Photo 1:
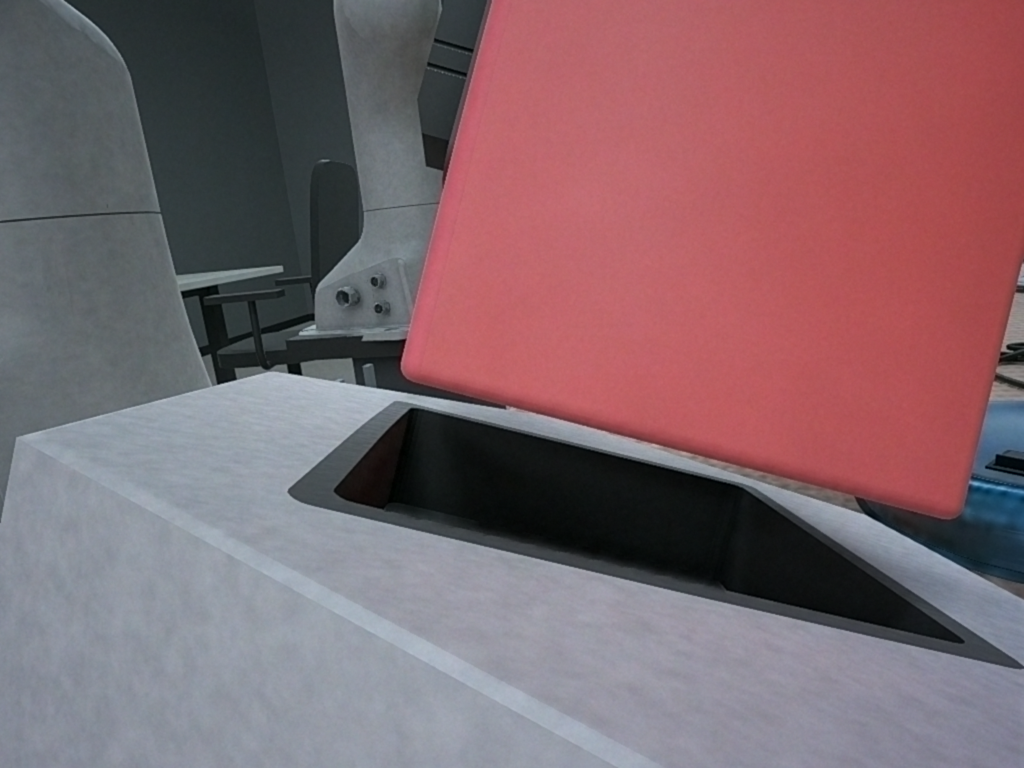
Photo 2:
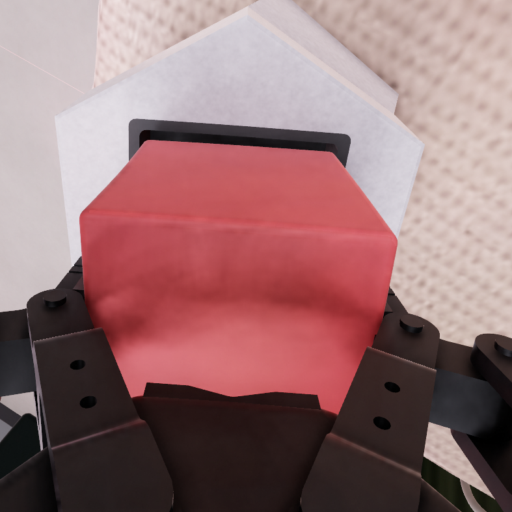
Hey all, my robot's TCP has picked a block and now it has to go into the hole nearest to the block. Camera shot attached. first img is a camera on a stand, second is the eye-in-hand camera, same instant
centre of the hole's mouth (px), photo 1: [605, 489]
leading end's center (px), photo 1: [621, 433]
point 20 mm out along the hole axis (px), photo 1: [636, 373]
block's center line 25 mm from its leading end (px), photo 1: [658, 290]
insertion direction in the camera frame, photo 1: [-0.24, 0.97, 0.09]
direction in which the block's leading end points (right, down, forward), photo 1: [-0.25, 0.97, -0.02]
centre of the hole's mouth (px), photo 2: [230, 223]
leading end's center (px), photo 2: [231, 231]
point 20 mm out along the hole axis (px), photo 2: [228, 250]
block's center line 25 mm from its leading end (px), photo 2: [230, 262]
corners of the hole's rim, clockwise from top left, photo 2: [137, 128], [339, 144], [308, 302], [141, 288]
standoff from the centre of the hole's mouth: 9.5 mm
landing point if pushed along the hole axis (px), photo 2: [232, 219]
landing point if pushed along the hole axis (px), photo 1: [607, 487]
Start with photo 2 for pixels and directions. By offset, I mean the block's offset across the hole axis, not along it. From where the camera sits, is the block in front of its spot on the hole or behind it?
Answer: in front
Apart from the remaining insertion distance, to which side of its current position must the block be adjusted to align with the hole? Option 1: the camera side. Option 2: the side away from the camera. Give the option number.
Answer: 2
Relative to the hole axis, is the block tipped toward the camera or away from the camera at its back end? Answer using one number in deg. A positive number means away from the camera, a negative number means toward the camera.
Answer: -6
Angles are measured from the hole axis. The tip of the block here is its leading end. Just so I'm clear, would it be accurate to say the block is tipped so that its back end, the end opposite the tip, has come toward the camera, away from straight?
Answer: Yes
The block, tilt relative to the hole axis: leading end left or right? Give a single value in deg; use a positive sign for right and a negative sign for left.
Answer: -1
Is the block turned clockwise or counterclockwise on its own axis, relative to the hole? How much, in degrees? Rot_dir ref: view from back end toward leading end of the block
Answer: 0°
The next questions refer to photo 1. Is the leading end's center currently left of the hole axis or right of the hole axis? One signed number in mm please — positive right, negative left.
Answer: 0.3
